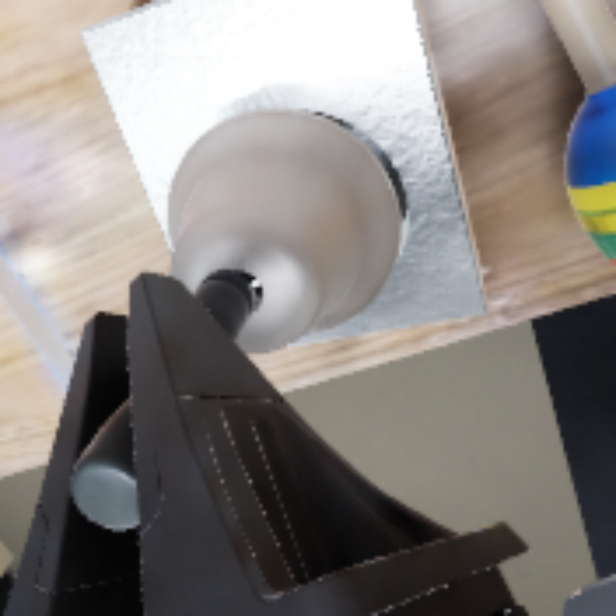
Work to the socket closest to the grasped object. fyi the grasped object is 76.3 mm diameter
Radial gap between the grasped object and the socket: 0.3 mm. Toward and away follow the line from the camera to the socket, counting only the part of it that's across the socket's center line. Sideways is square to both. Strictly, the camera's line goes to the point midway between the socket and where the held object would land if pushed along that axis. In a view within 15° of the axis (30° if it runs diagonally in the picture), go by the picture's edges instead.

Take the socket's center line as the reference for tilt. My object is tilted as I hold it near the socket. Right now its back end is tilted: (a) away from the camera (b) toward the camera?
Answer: b
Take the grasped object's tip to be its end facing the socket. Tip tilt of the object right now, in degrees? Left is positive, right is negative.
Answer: -3°
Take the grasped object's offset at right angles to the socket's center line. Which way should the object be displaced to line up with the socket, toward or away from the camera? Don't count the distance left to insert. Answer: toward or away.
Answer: away
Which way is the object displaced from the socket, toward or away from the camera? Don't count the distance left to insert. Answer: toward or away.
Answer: toward
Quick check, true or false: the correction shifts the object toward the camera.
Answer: False
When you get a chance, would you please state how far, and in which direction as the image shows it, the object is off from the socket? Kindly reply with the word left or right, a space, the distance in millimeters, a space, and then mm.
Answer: left 3.8 mm
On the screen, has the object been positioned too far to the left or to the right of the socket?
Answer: It has been positioned too far to the left.
